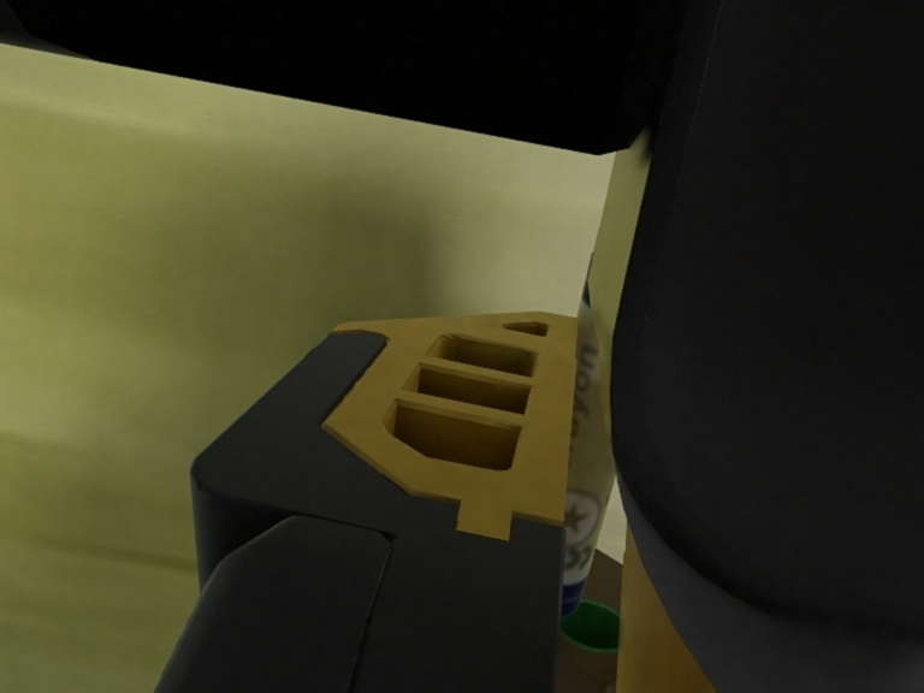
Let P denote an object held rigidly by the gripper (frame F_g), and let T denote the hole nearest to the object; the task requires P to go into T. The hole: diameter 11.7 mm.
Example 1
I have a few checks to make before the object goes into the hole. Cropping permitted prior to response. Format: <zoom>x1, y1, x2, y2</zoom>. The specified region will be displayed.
<zoom>330, 330, 690, 690</zoom>
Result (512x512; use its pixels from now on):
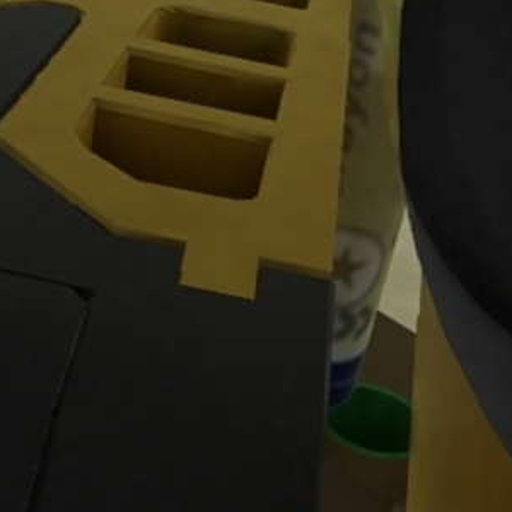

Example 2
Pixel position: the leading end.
[305, 383]

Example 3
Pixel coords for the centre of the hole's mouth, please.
[371, 418]

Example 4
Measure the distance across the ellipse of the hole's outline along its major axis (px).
109

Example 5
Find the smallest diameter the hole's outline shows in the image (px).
58

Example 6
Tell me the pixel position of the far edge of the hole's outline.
[377, 390]

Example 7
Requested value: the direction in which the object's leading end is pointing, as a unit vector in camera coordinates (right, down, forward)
[-0.16, 0.88, 0.44]

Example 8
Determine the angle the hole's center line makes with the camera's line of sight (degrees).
57.6

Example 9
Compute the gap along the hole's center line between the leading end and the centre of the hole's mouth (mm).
4

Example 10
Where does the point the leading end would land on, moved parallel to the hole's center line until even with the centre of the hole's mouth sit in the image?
[297, 414]

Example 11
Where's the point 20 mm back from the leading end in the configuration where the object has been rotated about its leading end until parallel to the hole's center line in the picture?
[345, 218]

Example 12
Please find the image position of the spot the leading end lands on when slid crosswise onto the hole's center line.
[380, 388]

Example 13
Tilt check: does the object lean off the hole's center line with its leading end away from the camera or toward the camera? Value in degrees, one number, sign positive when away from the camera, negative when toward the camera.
8.4

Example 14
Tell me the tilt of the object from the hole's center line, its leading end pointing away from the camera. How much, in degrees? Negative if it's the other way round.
8.4

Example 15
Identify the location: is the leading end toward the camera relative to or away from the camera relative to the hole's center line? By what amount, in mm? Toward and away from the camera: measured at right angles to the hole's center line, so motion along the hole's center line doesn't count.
3 mm toward

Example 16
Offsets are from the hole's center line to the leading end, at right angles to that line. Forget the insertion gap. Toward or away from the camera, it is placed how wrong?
Too much toward the camera

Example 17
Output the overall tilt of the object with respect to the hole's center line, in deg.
8.5
